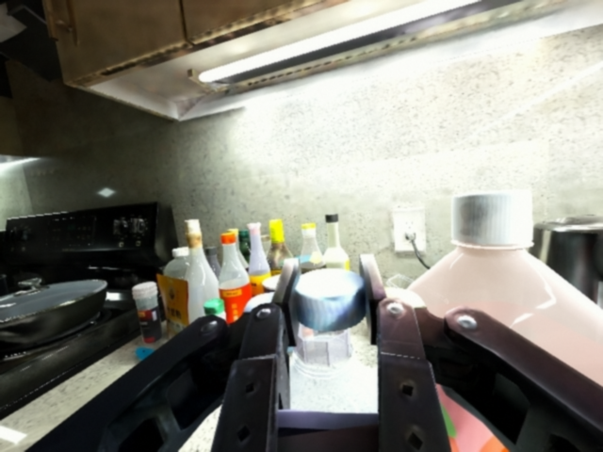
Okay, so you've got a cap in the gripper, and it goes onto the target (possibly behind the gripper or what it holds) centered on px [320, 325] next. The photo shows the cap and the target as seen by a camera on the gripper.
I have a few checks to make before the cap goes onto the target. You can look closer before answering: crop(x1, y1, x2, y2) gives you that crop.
crop(230, 210, 390, 370)
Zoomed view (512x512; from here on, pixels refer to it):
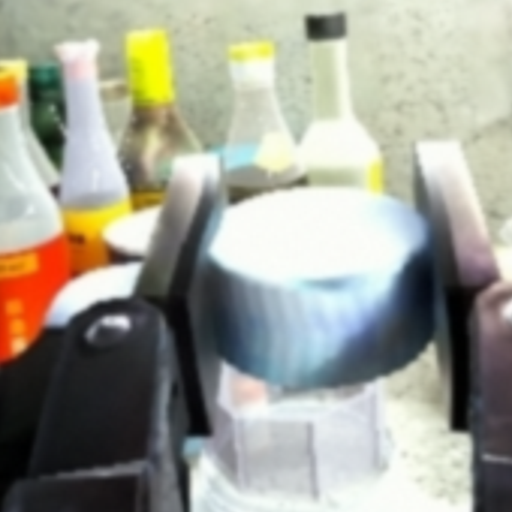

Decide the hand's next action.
Swing the cap's top 5 degrees away from the viewer, pivoting on its lower end. Shift the cap 4.8 mm to the left. Then guide it straight on.
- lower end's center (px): [319, 320]
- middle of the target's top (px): [290, 368]
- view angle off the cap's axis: 59 degrees
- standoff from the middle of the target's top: 6.9 mm
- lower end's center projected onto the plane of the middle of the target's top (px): [323, 365]
